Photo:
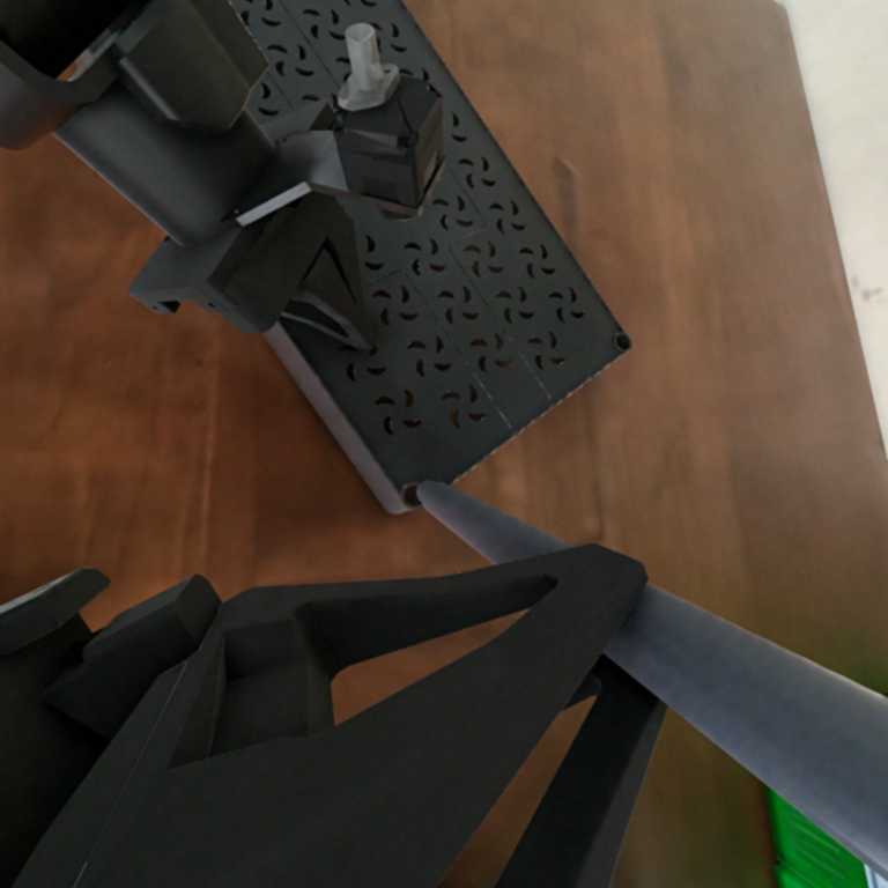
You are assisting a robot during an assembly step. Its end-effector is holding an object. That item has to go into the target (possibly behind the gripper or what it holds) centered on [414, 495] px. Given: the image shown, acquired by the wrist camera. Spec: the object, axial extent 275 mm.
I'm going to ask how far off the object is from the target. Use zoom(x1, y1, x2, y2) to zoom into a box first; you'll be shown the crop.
zoom(370, 400, 490, 520)
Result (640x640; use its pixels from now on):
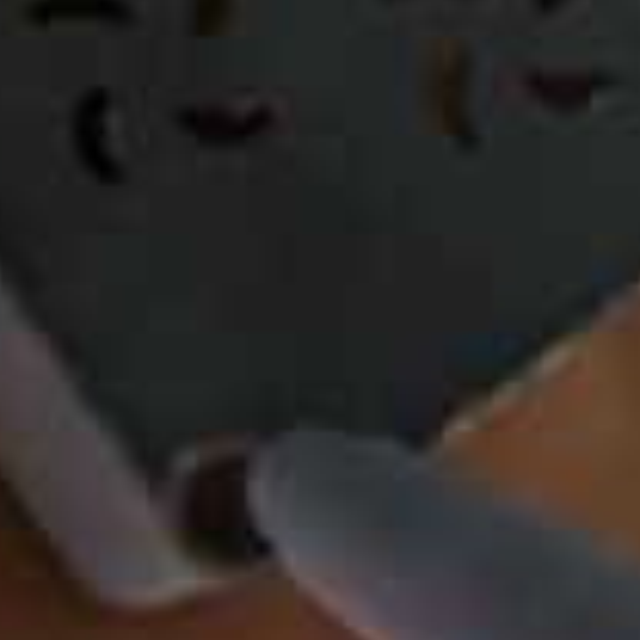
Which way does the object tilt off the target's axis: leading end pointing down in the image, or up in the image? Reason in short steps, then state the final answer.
Leading end at x=307, y=489
50 mm back along its center line: x=471, y=592
If it were straight, that would be at x=474, y=445
The difference has a component of 146.5 px down in the image
At about 12.73 px/mm, that's 146.5 / 12.73 = 11.5 mm
Its tail end leans asin(11.5 / 50) = 13° that way, so its leading end points up in the image
Final answer: up
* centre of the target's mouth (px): x=237, y=509
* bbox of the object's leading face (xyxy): [246, 426, 367, 551]
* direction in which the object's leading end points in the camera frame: [-0.29, -0.05, 0.95]
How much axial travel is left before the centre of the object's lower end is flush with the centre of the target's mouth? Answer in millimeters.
Hard to tell when looking along the axis: probably 20 to 46 mm. A look from the side would help.
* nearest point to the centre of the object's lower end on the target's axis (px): x=307, y=491
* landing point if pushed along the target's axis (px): x=237, y=507
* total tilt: 13°
